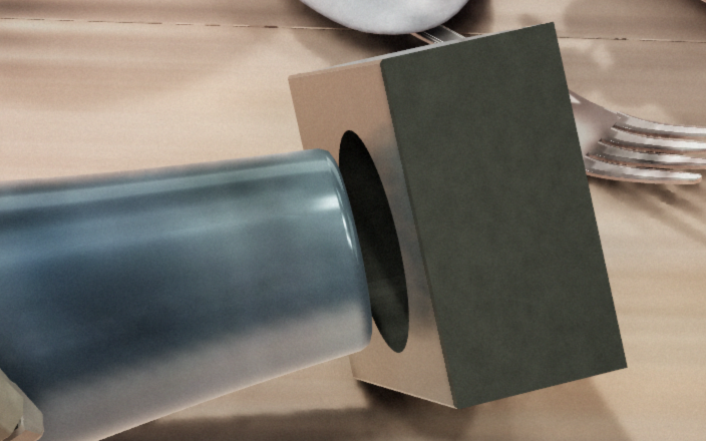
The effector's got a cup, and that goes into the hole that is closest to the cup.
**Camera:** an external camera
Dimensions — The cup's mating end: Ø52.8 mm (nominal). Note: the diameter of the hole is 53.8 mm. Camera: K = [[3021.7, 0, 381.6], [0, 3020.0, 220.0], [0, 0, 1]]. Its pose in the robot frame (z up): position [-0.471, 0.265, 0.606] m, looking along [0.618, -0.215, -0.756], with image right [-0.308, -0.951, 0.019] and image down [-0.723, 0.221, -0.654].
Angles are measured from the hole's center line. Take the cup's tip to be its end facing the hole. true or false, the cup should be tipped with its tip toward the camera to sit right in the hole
false

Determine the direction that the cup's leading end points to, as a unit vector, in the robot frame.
[-0.09, -0.99, 0.08]

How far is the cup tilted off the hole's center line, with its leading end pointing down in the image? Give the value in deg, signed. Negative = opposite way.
1

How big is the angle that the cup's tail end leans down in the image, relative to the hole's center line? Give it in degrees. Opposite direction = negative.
-1
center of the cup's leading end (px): (351, 247)
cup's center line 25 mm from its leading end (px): (246, 269)
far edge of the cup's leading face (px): (342, 249)
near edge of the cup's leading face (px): (360, 244)
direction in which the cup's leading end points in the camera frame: [0.97, -0.21, 0.10]
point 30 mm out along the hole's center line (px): (249, 270)
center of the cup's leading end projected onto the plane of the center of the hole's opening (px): (373, 242)
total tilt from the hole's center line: 7 degrees
